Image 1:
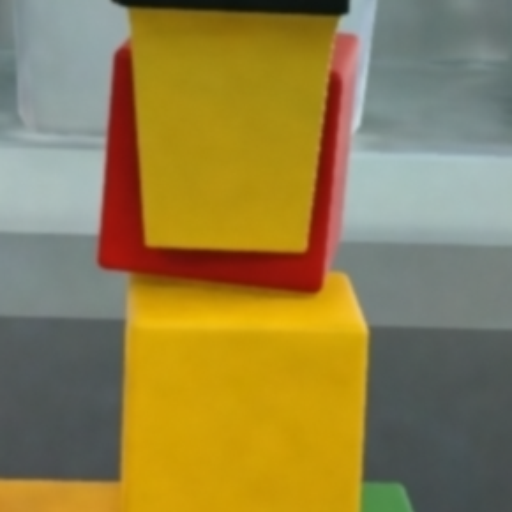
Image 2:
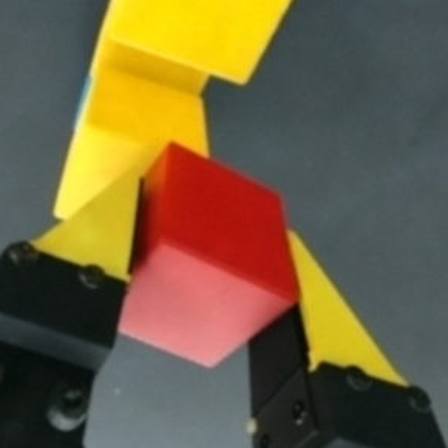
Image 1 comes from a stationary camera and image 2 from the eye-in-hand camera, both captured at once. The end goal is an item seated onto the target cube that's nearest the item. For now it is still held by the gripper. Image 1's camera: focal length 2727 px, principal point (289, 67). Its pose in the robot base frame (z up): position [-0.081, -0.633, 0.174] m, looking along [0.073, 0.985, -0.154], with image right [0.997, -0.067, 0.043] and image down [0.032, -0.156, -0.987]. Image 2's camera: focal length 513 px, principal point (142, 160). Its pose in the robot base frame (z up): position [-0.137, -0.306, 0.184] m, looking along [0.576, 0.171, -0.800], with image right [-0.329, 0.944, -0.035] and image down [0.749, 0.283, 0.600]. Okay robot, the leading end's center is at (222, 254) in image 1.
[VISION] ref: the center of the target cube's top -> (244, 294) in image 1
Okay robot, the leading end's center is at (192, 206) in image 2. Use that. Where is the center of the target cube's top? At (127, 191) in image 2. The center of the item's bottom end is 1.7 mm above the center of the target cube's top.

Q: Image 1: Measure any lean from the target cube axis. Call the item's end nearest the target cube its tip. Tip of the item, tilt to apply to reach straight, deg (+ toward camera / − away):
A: 3°
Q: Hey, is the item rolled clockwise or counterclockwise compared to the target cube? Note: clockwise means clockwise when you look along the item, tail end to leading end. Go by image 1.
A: clockwise
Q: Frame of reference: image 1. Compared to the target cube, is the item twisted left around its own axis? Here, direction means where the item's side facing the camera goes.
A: yes
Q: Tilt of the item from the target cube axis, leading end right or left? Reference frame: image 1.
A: left
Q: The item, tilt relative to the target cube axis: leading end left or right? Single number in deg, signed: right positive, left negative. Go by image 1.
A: -3
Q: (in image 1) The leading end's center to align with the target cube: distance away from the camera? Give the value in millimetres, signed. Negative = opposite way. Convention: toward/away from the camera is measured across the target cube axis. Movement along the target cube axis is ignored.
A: -15.5
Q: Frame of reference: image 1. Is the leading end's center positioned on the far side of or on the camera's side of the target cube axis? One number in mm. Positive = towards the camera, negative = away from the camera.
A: -15.5
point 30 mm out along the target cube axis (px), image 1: (253, 67)
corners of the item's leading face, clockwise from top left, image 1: (131, 215), (341, 239), (321, 297), (94, 270)
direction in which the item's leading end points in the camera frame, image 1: [-0.09, 0.98, 0.20]
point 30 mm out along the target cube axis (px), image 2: (119, 291)
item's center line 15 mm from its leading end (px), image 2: (191, 254)
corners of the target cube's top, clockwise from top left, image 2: (83, 122), (211, 161), (164, 248), (52, 217)
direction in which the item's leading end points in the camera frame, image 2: [0.09, -0.62, 0.78]
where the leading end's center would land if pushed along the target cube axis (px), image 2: (192, 202)
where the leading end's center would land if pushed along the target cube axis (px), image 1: (221, 266)
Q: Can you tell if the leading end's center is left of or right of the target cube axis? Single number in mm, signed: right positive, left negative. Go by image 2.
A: +15.5
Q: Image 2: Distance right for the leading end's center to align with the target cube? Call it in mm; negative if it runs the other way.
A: -15.5
